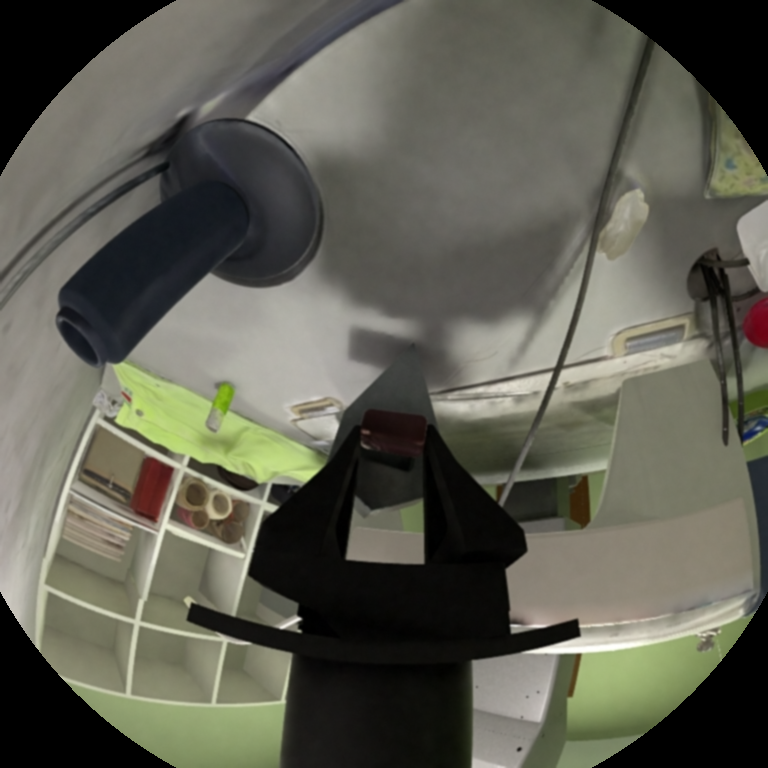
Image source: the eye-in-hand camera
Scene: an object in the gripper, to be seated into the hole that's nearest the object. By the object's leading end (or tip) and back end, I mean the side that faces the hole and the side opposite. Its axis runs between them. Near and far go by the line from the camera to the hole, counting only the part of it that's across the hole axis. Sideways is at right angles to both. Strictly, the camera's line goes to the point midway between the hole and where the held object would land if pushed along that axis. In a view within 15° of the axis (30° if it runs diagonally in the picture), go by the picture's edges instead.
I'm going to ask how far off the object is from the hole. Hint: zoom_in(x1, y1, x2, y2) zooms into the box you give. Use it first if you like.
zoom_in(320, 400, 440, 520)
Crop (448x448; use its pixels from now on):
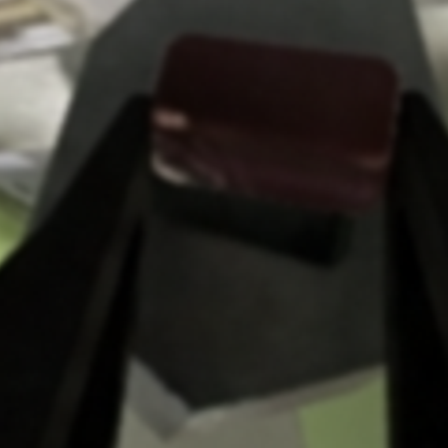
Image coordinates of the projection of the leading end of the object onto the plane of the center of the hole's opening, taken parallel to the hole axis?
(250, 193)
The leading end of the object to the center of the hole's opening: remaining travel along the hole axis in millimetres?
16.4 mm
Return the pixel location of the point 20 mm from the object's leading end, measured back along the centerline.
(259, 95)
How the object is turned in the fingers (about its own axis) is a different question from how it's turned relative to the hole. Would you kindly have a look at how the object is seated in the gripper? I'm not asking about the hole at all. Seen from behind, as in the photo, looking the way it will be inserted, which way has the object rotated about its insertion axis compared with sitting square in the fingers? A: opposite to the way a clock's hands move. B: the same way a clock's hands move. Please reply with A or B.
B
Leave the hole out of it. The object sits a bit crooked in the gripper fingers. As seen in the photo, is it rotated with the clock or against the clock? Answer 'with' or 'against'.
with
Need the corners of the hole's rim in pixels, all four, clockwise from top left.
(156, 117), (364, 177), (345, 273), (128, 211)
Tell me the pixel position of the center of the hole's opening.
(249, 195)
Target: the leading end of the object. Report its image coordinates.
(272, 156)
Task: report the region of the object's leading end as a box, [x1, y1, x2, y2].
[153, 93, 389, 221]
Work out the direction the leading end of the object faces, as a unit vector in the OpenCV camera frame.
[0.11, 0.55, 0.83]
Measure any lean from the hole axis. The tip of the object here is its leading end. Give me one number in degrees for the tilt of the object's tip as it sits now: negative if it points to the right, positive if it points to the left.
-15°
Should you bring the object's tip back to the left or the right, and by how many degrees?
The left, 15°
